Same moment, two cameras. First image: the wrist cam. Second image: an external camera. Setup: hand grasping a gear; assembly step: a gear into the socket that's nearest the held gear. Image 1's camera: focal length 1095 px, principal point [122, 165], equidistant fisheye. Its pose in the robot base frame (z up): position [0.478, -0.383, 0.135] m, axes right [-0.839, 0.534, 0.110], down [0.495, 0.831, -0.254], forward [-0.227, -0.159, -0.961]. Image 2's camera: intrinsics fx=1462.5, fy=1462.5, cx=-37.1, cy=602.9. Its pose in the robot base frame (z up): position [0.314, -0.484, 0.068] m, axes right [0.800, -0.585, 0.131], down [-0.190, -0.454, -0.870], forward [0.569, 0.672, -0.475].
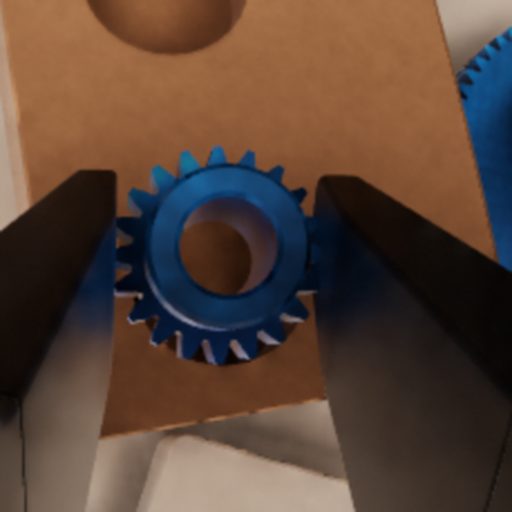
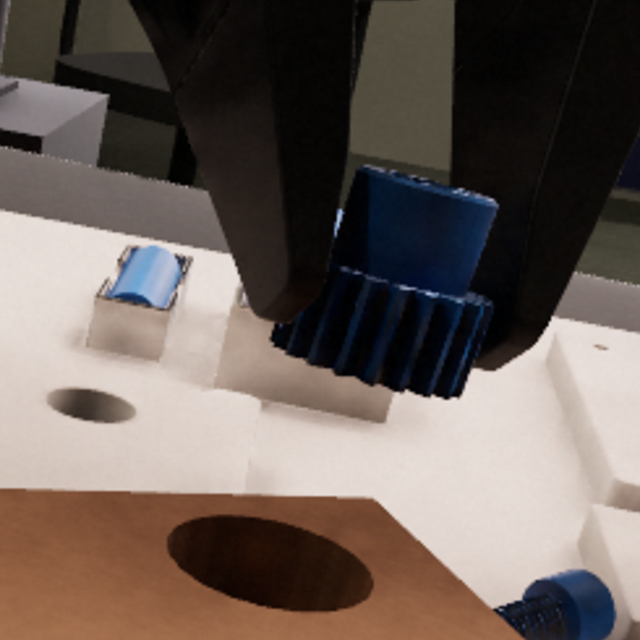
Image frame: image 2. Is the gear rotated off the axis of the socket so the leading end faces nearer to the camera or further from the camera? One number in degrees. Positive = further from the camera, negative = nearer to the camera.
-7
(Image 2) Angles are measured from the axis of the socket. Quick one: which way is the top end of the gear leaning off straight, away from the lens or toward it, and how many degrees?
Away from the lens, 7°
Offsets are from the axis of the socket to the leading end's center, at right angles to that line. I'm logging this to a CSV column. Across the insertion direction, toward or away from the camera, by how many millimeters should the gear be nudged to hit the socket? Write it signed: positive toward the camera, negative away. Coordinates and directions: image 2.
5
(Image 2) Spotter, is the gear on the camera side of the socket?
No
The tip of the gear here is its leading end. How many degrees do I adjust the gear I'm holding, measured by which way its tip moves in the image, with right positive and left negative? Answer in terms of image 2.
4°
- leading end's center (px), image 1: [210, 261]
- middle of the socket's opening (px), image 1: [221, 273]
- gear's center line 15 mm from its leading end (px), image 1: [223, 250]
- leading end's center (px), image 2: [364, 366]
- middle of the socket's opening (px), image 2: [269, 561]
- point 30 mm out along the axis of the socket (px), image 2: [333, 315]
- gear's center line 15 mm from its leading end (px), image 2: [411, 234]
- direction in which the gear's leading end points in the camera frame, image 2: [-0.23, 0.90, 0.37]
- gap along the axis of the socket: 24 mm
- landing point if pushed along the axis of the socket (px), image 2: [312, 555]
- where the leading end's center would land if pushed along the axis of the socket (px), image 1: [176, 292]
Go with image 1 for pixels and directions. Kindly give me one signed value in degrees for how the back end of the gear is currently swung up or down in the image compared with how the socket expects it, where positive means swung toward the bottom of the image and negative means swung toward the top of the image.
+6°
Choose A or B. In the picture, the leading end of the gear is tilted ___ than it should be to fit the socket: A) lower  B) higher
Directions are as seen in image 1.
B
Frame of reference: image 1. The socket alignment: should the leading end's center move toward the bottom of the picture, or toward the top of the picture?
up
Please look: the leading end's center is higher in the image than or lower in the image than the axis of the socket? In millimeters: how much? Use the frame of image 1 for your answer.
3 mm lower
